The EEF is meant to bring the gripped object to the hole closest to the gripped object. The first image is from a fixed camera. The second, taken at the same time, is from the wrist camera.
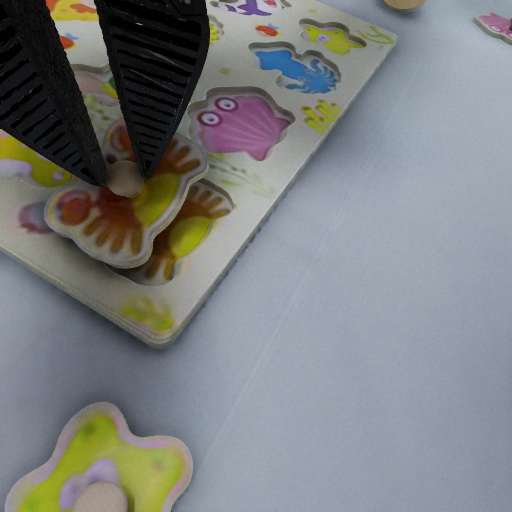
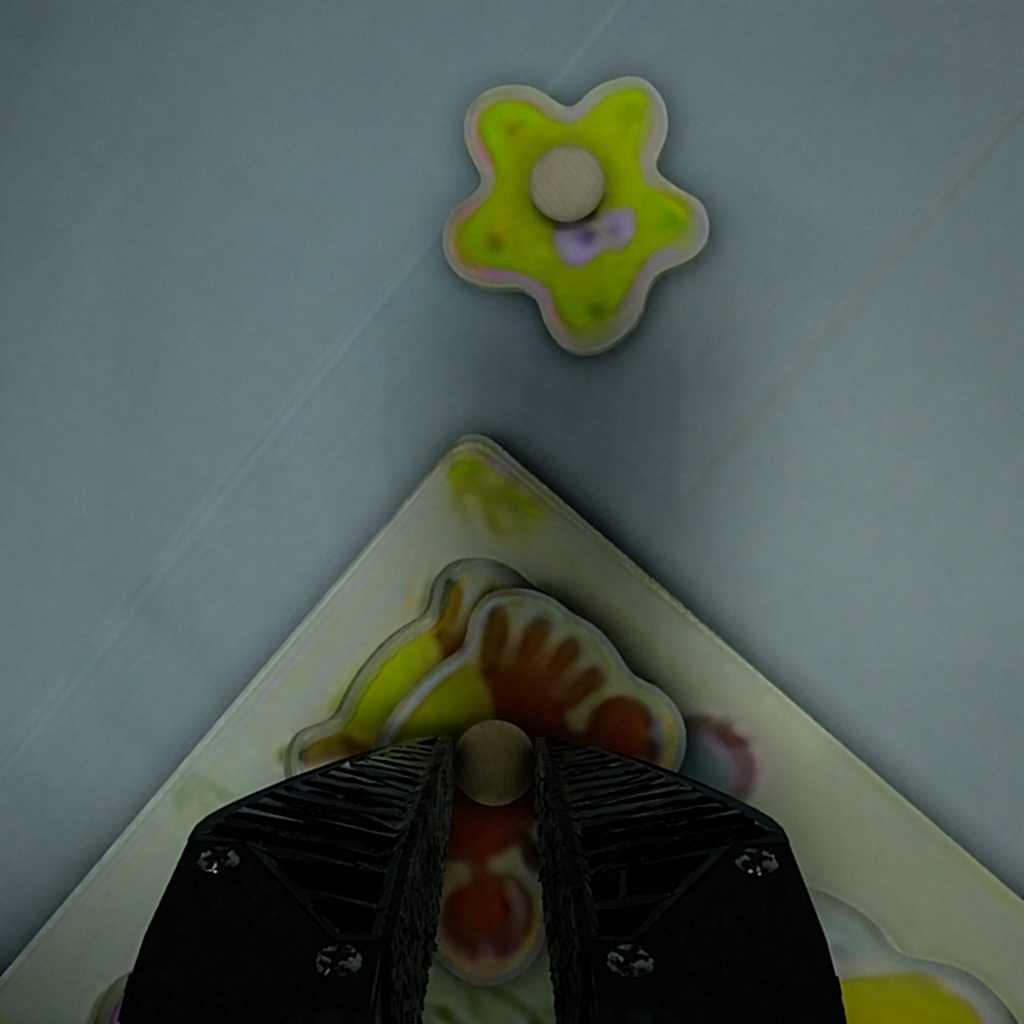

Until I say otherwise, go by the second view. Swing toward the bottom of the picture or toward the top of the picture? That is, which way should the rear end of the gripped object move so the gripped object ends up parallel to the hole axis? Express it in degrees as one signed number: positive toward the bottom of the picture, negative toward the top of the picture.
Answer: +12.9
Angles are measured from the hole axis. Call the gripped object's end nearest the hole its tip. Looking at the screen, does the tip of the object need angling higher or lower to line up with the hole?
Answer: Higher
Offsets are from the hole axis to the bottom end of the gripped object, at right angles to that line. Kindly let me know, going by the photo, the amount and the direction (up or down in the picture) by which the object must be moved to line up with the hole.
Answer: Up, 4.7 mm
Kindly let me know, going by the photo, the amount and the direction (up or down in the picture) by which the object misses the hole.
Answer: Down, 4.7 mm
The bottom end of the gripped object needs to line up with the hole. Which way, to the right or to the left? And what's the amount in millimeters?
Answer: 9.9 mm left
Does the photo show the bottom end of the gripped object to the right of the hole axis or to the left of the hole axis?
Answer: right
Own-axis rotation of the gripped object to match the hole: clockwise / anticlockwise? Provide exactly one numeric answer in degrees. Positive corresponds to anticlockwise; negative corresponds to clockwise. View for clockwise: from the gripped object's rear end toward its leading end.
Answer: -4.2
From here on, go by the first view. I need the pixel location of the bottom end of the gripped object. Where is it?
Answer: [130, 189]
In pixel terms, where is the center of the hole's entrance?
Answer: [159, 216]
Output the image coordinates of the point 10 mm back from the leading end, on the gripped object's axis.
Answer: [122, 175]
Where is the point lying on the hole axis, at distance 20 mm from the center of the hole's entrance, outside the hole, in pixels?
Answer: [156, 181]
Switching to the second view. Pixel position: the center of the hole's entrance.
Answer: [457, 740]
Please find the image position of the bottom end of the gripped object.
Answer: [501, 780]
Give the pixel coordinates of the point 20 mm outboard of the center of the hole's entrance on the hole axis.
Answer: [432, 758]
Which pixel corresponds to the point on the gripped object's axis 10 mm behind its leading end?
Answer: [501, 777]
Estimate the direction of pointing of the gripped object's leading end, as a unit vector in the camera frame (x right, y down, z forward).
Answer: [-0.01, 0.26, 0.96]
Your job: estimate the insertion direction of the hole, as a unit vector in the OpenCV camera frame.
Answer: [0.16, 0.04, 0.99]
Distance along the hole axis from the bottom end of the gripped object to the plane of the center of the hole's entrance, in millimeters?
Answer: 11.5 mm
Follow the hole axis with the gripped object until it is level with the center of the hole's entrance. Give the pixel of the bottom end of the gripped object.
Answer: [512, 768]
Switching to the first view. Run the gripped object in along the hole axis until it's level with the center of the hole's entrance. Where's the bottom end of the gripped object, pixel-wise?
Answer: [133, 209]
